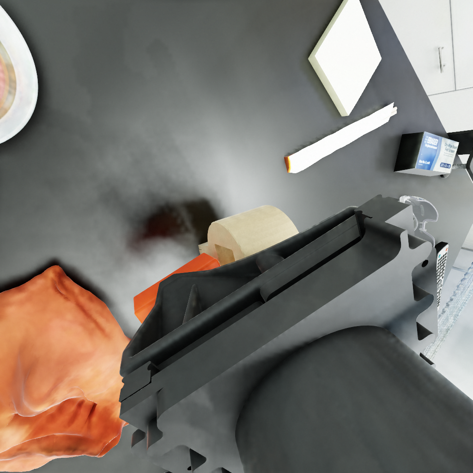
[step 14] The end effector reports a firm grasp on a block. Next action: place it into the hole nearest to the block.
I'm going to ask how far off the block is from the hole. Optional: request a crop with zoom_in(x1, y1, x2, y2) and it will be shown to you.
zoom_in(170, 220, 270, 320)
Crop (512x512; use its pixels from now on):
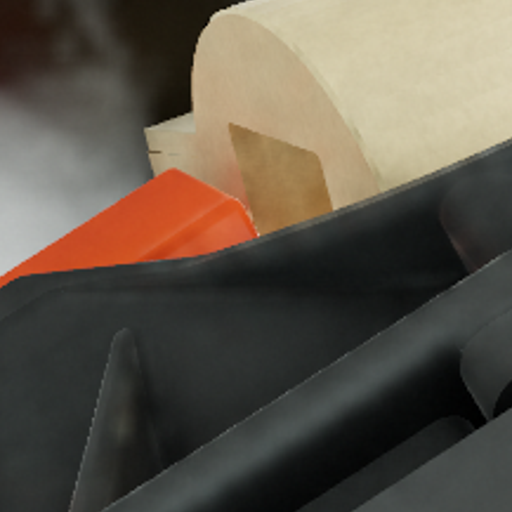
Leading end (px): (250, 261)
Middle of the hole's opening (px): (295, 236)
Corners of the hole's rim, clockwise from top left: (226, 121), (318, 153), (373, 366), (276, 304)
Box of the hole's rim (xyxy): [226, 121, 373, 366]
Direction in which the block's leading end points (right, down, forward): [0.79, -0.51, 0.33]
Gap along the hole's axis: 5 mm
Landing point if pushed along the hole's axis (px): (278, 248)

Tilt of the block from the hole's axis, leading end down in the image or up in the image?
Up

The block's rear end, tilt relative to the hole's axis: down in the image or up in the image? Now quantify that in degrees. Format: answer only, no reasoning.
Down, 11°

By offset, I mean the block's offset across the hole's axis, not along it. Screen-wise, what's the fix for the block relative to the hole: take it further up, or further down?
Take it further up on the screen.

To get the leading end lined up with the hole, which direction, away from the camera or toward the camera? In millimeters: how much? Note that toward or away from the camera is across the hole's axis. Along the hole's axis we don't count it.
Toward, 9 mm

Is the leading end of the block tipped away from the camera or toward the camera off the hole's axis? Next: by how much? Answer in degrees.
Toward, 6°

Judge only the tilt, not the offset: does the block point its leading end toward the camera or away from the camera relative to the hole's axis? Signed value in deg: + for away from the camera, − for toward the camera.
-6

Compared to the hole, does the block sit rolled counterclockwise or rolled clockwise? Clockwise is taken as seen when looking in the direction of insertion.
Counterclockwise

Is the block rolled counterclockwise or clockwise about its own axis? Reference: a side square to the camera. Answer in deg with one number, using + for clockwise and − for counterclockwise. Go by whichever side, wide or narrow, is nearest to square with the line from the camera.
23
